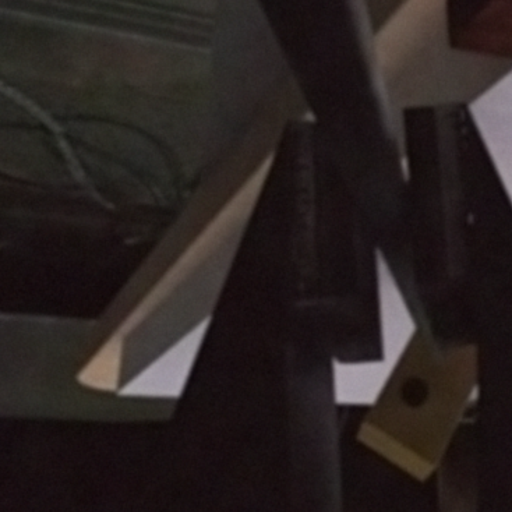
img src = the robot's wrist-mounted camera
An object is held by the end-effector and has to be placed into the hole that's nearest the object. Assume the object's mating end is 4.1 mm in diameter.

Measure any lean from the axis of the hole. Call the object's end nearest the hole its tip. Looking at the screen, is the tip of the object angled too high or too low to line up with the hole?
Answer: Too high
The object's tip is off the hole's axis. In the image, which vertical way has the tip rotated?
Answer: Up
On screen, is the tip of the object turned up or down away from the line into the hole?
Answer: up
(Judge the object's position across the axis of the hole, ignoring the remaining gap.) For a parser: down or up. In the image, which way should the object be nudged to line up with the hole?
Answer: down
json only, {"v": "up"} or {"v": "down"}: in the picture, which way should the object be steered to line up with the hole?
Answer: {"v": "down"}
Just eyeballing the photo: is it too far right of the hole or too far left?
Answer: It's too far right.
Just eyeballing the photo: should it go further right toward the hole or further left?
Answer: It should go further left.
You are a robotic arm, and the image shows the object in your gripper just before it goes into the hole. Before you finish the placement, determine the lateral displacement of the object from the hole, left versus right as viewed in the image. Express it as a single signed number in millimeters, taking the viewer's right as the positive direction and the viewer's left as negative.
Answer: +5.5 mm
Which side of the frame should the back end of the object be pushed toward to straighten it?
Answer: Right
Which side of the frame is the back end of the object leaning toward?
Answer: Left
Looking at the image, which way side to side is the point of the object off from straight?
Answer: Right
